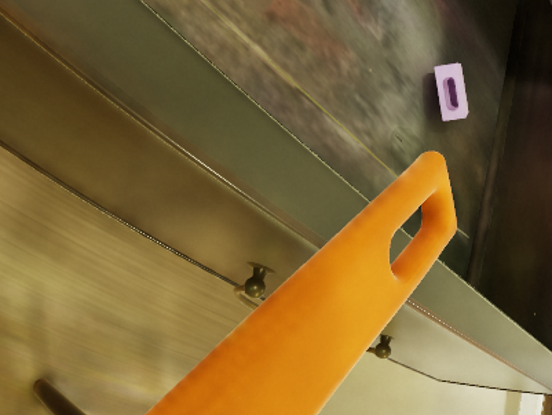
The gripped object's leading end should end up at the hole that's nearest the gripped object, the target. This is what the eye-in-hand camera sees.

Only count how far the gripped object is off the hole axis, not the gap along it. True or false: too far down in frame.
True
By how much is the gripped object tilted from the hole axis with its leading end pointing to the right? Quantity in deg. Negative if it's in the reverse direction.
+14
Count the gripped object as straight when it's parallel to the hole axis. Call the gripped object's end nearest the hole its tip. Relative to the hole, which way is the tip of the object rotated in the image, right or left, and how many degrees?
Right, 14 degrees
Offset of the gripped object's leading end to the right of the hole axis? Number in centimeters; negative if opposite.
+1.37
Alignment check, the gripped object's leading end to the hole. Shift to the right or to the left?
left
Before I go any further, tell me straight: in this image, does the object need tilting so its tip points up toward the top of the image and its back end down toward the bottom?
No
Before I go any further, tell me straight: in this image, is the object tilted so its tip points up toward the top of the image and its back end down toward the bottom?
Yes
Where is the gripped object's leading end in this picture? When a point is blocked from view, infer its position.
[441, 191]
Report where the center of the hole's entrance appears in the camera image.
[450, 94]
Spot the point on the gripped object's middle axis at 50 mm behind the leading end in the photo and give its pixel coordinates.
[338, 314]
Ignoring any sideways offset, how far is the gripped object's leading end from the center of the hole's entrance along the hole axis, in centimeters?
Unclear from nearly end-on: roughly 20.70 to 24.20 cm. A look from the side would help.
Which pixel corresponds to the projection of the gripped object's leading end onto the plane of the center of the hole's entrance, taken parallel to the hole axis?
[471, 115]
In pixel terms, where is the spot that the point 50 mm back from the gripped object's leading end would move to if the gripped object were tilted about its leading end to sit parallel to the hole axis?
[411, 267]
